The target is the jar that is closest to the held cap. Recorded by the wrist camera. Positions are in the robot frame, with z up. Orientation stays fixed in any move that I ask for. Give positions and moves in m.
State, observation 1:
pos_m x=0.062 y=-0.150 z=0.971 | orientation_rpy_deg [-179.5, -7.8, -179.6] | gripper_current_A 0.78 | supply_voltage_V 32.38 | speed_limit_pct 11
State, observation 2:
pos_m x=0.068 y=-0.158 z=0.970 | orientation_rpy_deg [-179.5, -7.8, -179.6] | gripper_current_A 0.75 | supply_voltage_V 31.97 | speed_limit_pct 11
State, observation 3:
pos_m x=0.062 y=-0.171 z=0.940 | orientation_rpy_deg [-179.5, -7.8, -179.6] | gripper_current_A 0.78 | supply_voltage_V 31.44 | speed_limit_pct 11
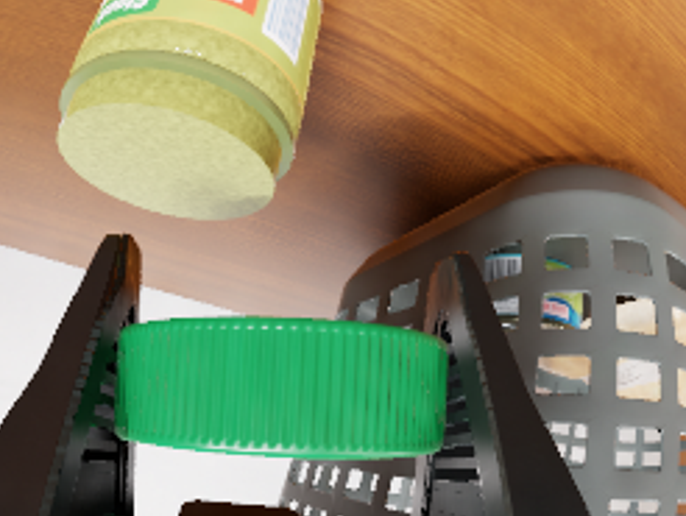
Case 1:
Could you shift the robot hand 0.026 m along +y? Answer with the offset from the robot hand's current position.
x=0.000 y=0.026 z=0.000
